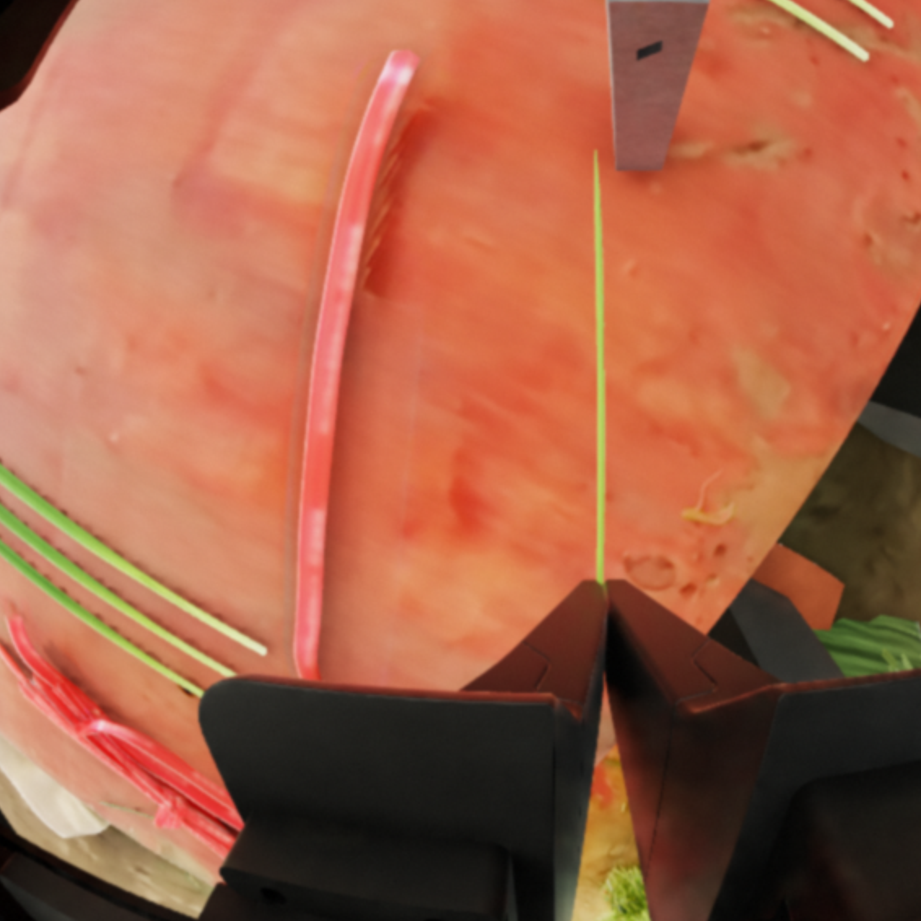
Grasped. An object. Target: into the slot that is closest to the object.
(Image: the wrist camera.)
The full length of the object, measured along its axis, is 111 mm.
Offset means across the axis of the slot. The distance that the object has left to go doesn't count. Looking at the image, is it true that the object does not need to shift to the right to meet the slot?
No
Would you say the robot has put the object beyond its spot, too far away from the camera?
No
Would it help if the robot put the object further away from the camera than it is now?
Yes
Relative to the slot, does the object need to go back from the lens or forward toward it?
Back from the lens, 1.9 mm.
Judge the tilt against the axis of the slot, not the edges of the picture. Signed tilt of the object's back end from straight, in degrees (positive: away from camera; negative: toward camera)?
-8°
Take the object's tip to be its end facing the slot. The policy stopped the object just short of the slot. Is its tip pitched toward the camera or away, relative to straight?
Its tip is pitched away from the camera.
